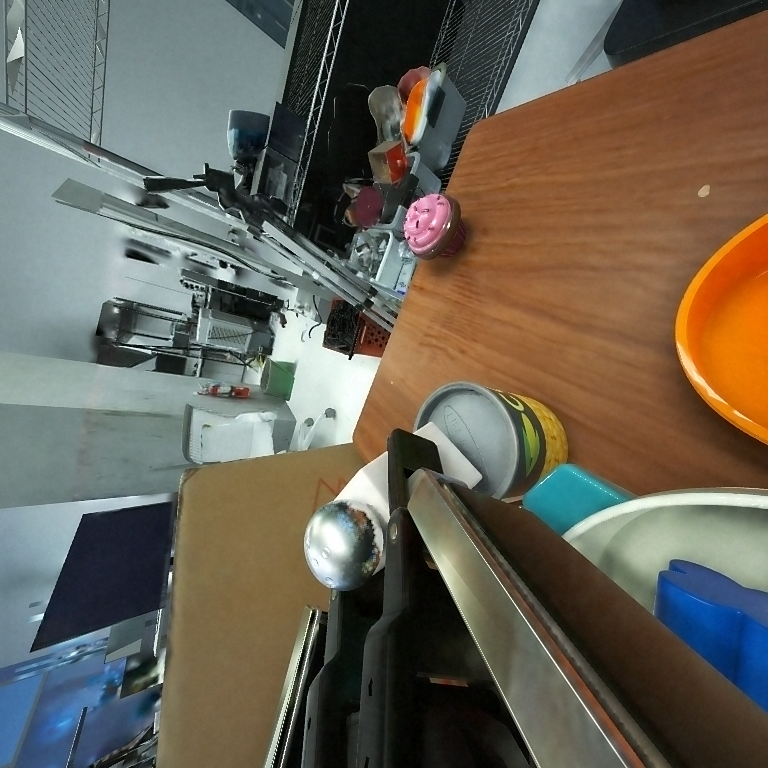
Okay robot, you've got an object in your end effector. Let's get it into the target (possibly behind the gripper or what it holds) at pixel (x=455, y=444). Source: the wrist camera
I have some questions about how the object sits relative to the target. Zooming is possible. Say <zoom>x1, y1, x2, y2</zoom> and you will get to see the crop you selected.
<zoom>280, 310, 660, 690</zoom>
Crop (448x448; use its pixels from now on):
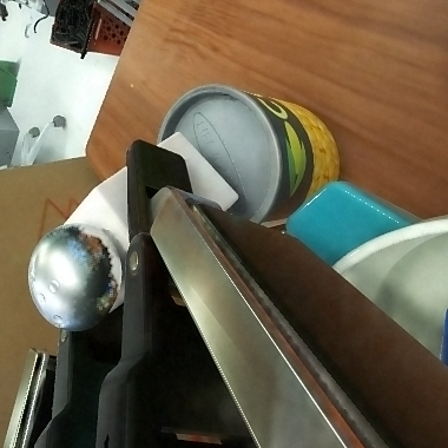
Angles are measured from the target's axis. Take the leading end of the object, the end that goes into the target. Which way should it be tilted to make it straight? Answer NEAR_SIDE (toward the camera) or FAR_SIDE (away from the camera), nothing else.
NEAR_SIDE
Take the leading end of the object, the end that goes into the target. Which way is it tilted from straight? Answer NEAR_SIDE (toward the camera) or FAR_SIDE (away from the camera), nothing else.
FAR_SIDE
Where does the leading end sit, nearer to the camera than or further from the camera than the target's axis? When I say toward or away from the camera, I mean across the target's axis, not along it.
further
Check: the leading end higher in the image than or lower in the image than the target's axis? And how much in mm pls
lower, 11.3 mm
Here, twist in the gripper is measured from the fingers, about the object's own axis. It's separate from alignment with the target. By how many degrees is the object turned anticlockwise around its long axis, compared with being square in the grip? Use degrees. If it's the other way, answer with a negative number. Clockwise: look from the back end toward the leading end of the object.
-3
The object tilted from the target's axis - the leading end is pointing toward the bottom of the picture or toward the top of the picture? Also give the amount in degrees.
up, 18 deg
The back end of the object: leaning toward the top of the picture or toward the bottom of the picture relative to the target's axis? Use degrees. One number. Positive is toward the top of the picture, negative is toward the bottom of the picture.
-18
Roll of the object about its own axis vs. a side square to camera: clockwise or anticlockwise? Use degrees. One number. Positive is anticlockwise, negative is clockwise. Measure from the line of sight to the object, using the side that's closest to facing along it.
3
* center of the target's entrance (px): (206, 158)
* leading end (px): (183, 185)
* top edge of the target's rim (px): (200, 92)
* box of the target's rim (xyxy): [160, 91, 269, 230]
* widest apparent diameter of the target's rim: 140 px
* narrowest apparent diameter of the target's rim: 109 px
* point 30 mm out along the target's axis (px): (156, 157)
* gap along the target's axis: 8.0 mm
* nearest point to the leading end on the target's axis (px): (194, 158)
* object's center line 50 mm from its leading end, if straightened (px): (83, 192)
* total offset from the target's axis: 13.5 mm
